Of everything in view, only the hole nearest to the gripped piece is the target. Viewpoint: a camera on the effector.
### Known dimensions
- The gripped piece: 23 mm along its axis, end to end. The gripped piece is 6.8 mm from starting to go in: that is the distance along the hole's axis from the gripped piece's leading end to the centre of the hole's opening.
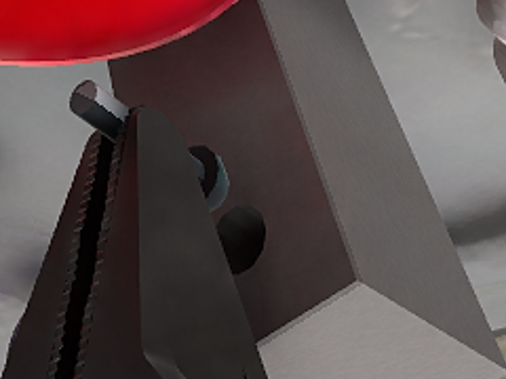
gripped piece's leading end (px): (212, 192)
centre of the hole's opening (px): (237, 239)
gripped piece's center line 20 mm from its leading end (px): (92, 103)
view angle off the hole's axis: 46°
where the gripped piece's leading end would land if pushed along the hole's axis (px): (252, 215)

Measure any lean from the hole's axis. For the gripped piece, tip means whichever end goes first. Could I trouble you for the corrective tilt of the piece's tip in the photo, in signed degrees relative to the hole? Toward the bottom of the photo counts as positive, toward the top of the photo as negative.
-4°

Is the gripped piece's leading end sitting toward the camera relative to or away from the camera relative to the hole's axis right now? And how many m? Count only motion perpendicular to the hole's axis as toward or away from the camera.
0.000 m

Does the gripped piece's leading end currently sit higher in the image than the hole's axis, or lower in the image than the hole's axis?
higher
